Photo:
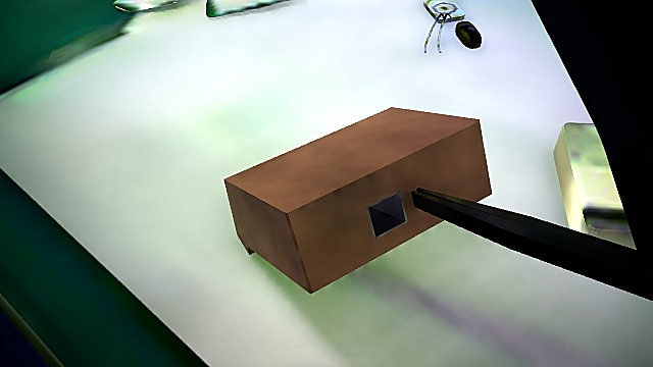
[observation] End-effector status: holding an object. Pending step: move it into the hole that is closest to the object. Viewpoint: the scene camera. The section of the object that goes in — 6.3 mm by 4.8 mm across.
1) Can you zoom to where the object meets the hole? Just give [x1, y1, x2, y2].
[350, 120, 510, 280]
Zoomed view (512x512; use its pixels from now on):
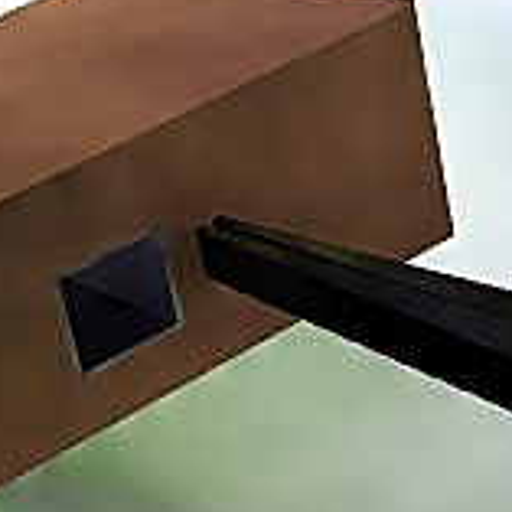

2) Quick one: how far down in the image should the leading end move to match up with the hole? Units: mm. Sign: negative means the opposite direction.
7.4

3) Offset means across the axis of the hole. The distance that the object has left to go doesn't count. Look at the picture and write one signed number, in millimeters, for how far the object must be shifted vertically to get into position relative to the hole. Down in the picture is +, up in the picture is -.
+7.4 mm

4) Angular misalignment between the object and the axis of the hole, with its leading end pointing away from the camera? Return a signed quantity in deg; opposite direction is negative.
-1

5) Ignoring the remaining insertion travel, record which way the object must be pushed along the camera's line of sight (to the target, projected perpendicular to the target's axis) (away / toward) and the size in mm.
Toward, 6.1 mm

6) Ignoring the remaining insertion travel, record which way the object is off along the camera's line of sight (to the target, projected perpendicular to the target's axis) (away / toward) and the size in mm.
Away, 6.1 mm

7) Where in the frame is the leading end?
(212, 246)

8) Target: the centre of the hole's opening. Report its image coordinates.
(119, 302)

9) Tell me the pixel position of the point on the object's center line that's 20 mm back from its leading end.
(374, 301)

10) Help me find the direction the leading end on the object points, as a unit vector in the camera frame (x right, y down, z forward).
[-0.50, -0.20, 0.84]

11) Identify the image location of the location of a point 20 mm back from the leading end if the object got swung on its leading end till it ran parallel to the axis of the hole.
(371, 301)

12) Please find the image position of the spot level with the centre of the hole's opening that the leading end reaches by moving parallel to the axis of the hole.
(200, 242)
